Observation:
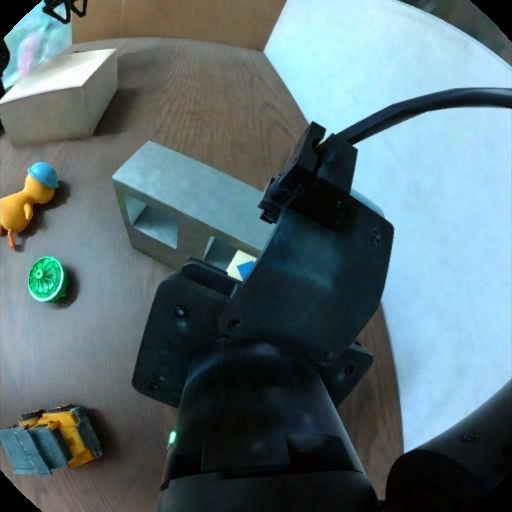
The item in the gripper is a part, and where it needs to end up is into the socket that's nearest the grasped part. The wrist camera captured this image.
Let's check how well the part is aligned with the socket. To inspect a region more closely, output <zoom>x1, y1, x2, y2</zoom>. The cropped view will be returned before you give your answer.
<zoom>180, 140, 370, 330</zoom>
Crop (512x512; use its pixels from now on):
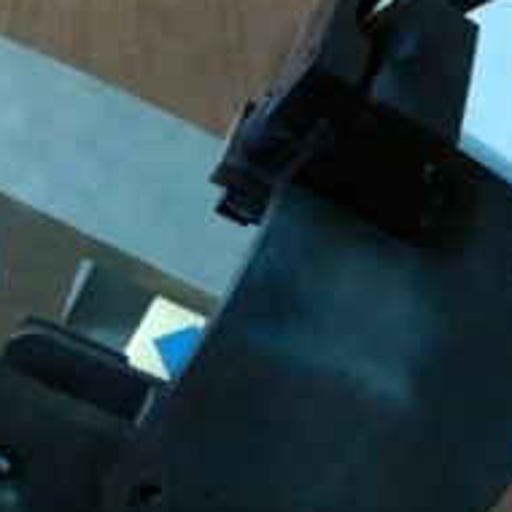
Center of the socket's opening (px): (145, 333)
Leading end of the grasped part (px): (213, 361)
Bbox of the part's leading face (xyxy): [122, 294, 322, 412]
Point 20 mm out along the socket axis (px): (120, 390)
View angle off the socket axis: 65°
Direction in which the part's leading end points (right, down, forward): [0.32, -0.83, 0.46]
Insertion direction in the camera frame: [0.32, -0.81, 0.49]
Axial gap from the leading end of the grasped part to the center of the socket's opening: 1.1 mm
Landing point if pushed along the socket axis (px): (214, 358)

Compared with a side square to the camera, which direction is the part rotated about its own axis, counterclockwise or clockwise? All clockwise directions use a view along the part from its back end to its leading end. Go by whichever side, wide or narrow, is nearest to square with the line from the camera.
Clockwise

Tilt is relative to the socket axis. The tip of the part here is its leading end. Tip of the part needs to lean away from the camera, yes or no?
Yes

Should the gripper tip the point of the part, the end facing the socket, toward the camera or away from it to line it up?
Away from it

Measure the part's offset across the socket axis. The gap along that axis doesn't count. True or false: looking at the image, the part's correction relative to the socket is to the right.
False

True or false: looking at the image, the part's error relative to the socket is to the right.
True

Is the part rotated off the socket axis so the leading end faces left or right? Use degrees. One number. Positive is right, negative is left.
0
